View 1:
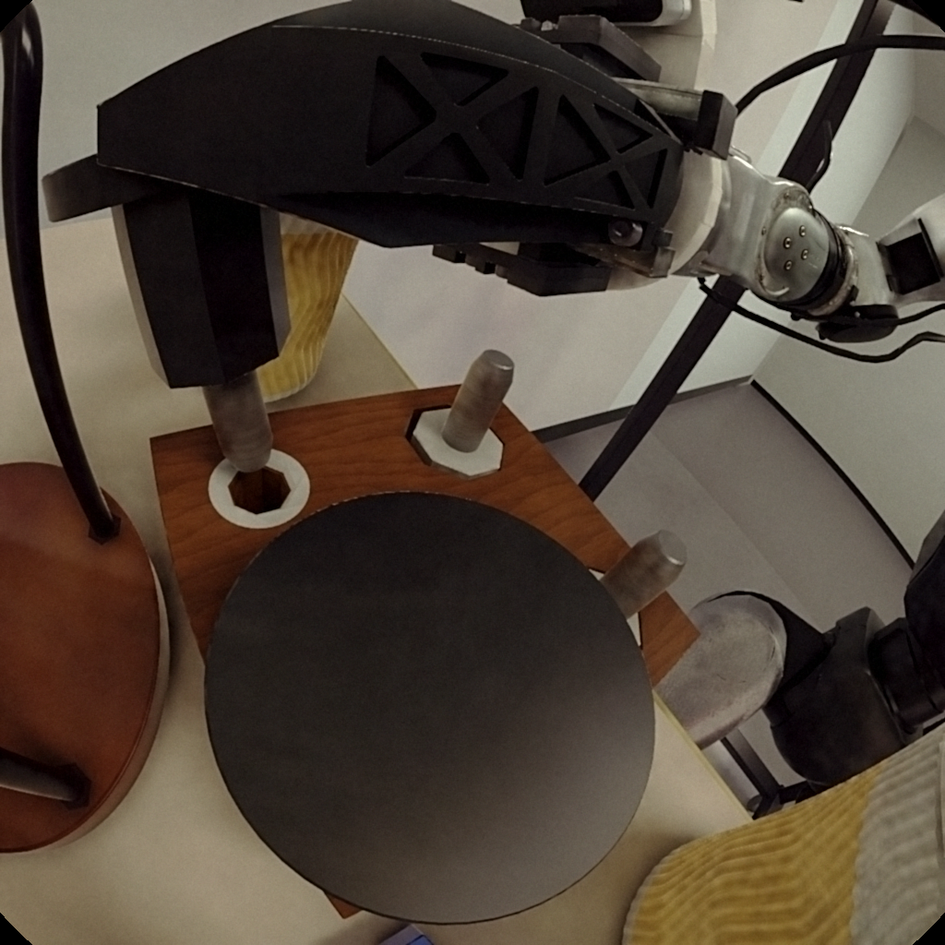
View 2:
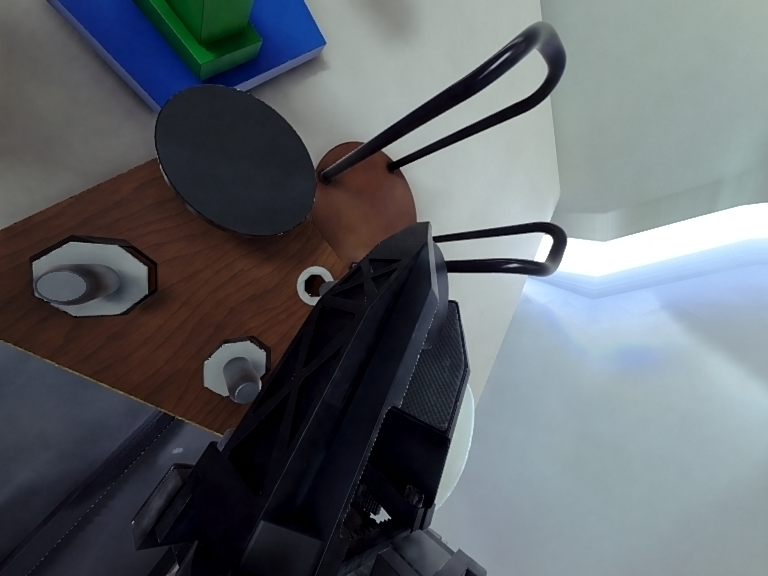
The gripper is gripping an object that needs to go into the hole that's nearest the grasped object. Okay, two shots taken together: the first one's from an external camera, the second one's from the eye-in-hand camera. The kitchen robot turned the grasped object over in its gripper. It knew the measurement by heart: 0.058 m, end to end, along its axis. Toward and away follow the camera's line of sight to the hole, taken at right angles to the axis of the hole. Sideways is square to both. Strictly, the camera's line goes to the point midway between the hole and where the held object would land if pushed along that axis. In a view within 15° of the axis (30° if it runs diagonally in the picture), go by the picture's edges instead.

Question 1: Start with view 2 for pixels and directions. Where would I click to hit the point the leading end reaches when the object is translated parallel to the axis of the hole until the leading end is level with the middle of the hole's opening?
(321, 289)
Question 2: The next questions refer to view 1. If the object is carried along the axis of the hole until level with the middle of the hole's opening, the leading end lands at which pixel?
(252, 473)
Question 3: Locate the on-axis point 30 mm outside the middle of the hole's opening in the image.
(261, 352)
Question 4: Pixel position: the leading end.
(252, 459)
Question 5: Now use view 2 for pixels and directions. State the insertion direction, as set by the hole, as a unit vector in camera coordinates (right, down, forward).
[-0.67, -0.06, 0.74]
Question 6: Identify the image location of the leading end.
(324, 290)
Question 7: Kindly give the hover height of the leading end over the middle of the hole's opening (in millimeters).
4
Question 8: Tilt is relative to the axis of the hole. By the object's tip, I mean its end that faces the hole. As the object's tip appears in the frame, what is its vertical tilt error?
Tip tilted down
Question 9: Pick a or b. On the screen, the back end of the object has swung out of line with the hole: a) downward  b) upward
b
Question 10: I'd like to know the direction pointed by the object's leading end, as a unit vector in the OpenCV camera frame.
[-0.83, -0.02, 0.56]
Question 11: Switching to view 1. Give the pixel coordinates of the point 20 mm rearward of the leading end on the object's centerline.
(226, 369)
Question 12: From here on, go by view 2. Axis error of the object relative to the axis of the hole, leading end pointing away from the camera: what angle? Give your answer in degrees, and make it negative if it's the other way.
-14
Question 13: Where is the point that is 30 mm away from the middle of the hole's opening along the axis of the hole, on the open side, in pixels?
(348, 289)
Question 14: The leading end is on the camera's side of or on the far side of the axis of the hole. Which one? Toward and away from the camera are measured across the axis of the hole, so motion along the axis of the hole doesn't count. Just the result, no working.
far side
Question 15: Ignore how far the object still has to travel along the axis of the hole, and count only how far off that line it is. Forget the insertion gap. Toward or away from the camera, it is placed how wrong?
Too far away from the camera
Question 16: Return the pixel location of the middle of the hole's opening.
(316, 285)
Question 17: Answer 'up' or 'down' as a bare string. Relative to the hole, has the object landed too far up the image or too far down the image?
down
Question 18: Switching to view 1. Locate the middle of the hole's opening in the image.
(259, 485)
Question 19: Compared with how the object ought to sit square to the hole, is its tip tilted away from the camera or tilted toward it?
Toward it
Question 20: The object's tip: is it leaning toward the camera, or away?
toward
